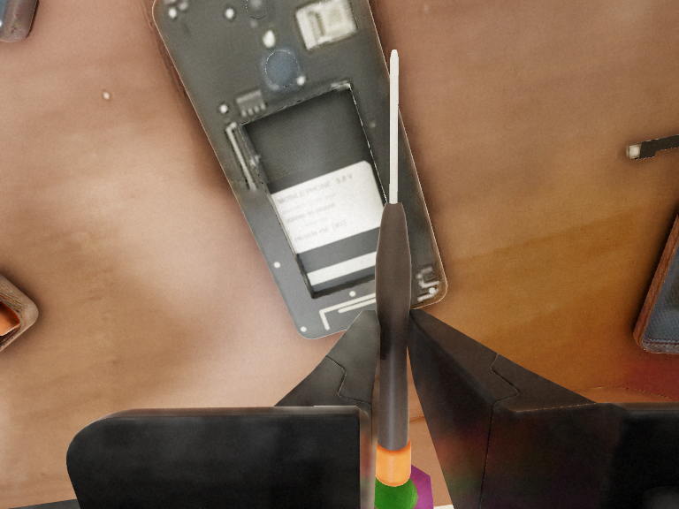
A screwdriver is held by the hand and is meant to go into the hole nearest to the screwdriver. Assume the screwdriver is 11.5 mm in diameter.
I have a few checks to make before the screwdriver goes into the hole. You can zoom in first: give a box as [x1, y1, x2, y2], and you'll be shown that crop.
[310, 339, 480, 509]
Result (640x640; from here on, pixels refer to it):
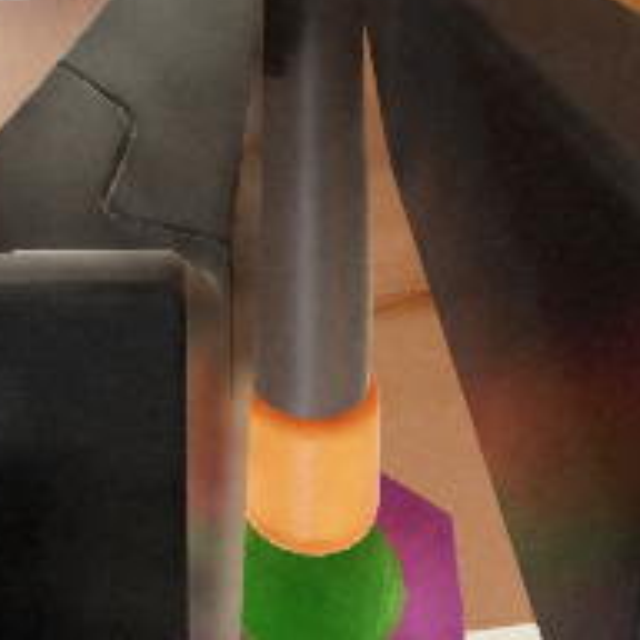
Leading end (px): (307, 506)
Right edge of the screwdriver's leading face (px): (378, 517)
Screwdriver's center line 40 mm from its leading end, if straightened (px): (351, 107)
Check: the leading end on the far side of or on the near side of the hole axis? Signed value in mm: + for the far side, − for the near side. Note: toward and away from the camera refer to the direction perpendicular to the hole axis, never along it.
4
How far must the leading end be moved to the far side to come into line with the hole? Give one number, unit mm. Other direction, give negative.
-4
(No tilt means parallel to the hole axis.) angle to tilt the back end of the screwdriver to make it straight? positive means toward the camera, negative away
+7°
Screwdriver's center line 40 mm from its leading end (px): (309, 64)
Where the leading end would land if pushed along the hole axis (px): (305, 524)
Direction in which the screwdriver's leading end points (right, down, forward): [0.03, 0.98, 0.20]
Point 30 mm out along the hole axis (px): (339, 279)
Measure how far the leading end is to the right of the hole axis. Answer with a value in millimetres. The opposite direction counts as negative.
0
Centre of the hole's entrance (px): (306, 571)
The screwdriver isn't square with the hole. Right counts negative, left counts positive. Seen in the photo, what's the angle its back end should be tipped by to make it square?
-5°
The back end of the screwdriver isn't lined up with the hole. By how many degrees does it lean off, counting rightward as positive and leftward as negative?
-5°
